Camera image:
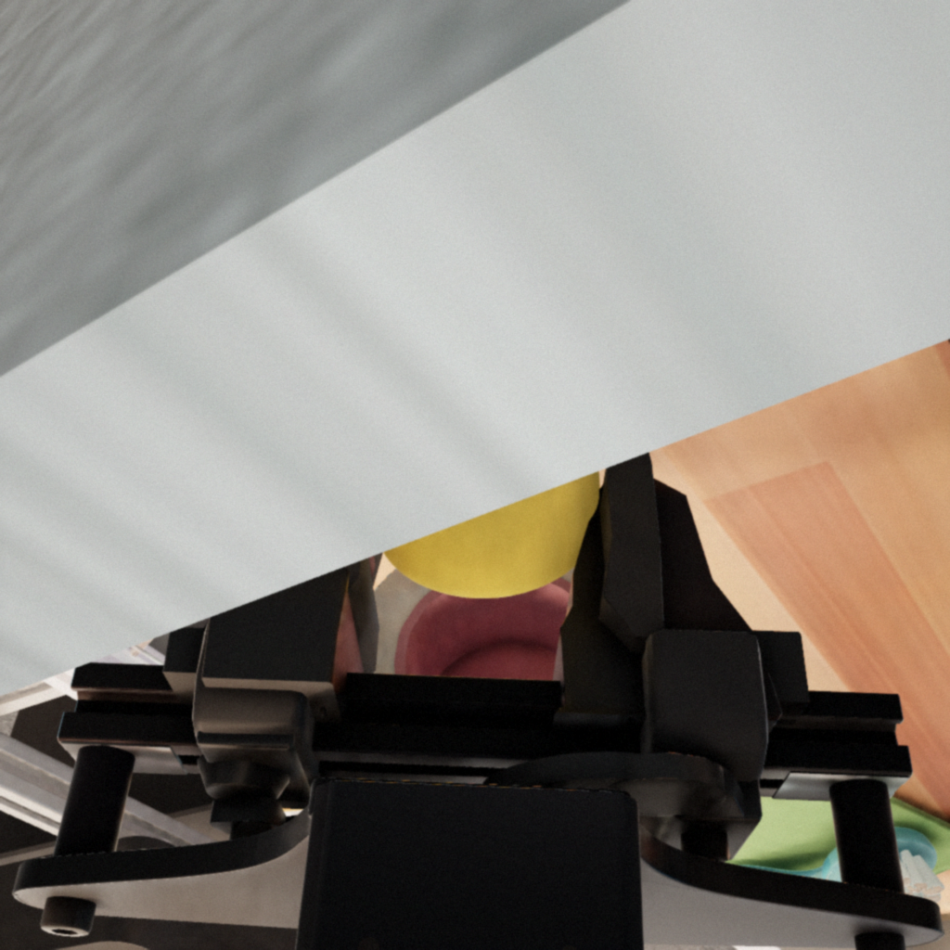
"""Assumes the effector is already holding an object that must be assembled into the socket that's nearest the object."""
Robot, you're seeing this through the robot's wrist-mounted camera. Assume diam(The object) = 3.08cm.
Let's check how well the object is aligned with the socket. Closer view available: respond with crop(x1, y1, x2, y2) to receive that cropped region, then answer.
crop(240, 350, 800, 910)
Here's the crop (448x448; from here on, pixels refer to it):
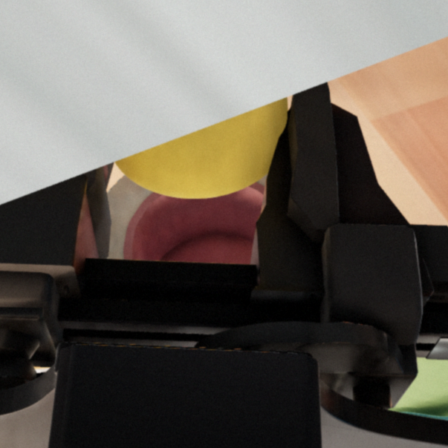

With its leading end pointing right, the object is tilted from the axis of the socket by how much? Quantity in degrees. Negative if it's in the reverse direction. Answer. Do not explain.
-1

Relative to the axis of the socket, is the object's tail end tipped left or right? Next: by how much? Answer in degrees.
Right, 1 deg

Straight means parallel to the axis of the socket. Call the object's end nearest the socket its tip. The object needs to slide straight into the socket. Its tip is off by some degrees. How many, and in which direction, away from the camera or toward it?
10 degrees, toward the camera.

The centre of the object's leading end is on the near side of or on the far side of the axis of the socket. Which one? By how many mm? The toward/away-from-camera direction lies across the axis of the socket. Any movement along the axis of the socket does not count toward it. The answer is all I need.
Near side, 3.8 mm

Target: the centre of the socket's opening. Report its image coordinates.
(210, 243)

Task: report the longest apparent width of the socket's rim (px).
158 px

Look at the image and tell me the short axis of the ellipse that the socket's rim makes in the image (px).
137 px

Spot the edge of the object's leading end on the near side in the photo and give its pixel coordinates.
(205, 204)

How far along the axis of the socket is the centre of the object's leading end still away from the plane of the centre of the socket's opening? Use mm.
41.8 mm

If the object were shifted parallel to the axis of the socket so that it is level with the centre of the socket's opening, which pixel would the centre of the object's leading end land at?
(210, 260)

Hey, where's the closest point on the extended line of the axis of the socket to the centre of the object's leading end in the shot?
(198, 123)
